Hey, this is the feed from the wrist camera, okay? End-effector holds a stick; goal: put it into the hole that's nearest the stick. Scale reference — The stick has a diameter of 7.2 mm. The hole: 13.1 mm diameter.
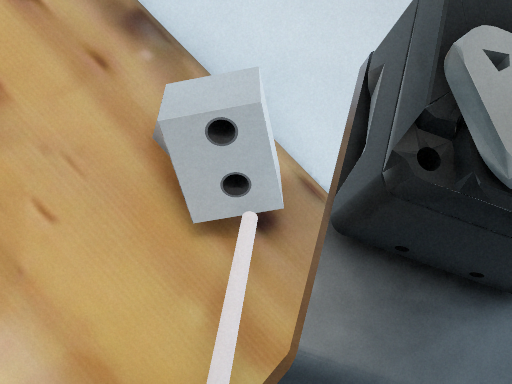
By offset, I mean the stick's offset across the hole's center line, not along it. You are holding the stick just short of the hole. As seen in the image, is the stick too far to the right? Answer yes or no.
Yes
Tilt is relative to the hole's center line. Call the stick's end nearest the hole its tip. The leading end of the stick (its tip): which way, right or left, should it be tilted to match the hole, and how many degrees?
Left, 8°
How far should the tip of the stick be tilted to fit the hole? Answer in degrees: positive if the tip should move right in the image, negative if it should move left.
-8°
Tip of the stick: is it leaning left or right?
Right.
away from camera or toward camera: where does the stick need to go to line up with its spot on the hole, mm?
away from camera, 1.7 mm
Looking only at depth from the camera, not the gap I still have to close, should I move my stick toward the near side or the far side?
Toward the far side.
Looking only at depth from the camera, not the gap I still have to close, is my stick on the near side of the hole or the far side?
It's on the near side.
